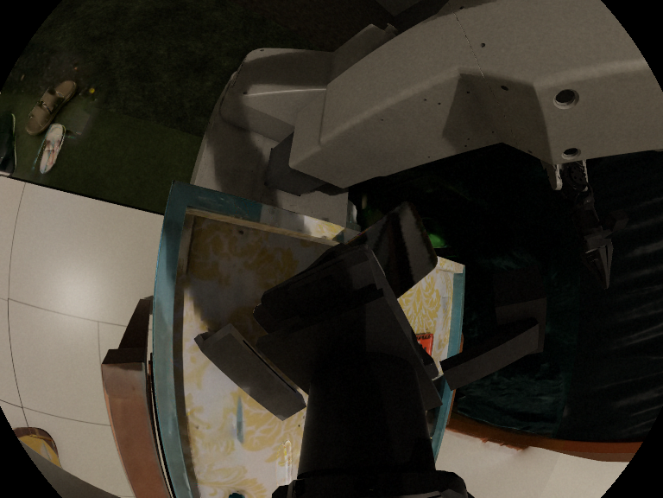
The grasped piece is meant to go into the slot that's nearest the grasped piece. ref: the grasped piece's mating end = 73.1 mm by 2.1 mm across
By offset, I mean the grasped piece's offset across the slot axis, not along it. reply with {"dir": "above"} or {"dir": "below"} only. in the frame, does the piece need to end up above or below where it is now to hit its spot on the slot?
{"dir": "below"}

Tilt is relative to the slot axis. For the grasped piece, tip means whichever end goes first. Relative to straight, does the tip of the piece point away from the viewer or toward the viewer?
away

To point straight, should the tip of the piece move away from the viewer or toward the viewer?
toward

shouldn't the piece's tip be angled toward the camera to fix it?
yes
